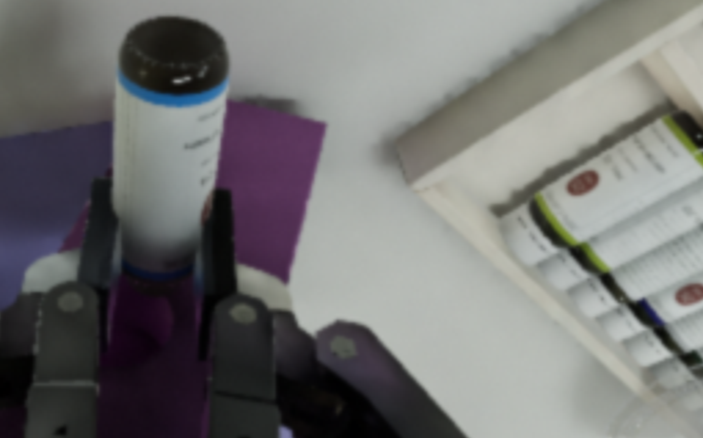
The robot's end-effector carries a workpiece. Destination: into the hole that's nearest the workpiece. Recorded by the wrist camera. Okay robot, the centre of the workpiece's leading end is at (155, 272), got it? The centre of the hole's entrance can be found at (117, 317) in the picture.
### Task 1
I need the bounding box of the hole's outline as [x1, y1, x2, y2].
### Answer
[61, 274, 172, 366]

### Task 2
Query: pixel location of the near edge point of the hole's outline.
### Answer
(113, 367)

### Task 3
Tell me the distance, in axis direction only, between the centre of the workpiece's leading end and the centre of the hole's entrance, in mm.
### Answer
7.5

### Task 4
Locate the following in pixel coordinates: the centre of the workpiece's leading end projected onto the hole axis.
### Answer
(117, 298)

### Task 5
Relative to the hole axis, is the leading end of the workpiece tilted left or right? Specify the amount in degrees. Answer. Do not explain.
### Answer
1° left

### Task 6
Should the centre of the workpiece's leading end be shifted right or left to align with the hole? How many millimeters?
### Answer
9.4 mm left

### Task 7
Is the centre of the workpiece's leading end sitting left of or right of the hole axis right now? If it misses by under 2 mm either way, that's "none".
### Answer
Right

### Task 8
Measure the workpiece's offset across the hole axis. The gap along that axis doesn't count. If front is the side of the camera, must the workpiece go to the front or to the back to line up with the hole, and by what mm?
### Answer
To the front, 9.0 mm.

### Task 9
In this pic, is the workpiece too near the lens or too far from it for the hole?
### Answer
Too far

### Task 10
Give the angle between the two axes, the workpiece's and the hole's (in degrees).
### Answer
1
